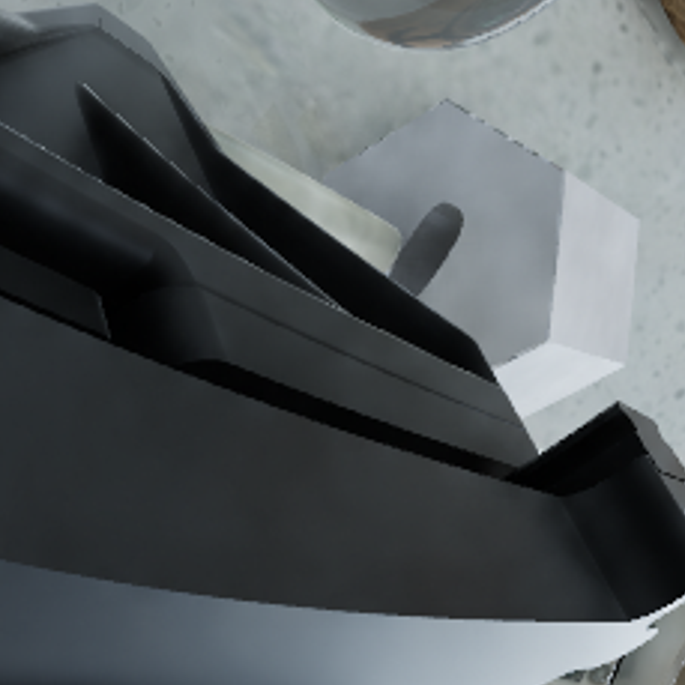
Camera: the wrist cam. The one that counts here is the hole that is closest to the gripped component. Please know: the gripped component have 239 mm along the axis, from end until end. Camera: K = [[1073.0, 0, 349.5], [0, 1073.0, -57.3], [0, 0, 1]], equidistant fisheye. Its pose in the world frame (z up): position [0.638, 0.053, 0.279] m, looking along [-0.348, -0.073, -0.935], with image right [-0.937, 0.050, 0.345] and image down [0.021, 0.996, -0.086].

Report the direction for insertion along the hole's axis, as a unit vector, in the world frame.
[-0.75, 0.41, -0.52]
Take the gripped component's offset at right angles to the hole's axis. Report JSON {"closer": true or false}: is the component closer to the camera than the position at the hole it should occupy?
{"closer": false}
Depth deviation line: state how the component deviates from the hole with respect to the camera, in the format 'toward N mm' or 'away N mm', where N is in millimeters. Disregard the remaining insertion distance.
away 2 mm
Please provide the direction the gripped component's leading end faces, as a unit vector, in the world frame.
[-0.71, 0.46, -0.53]
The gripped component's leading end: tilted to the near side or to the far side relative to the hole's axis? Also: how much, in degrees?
far side, 1°
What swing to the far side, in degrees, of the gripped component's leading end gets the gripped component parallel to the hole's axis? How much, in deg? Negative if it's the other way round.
-1
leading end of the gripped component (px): (375, 270)
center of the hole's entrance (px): (425, 252)
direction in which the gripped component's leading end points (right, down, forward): [0.50, 0.49, 0.71]
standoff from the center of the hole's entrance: 10 mm
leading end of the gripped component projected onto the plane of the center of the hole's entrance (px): (402, 280)
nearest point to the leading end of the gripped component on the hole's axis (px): (399, 241)
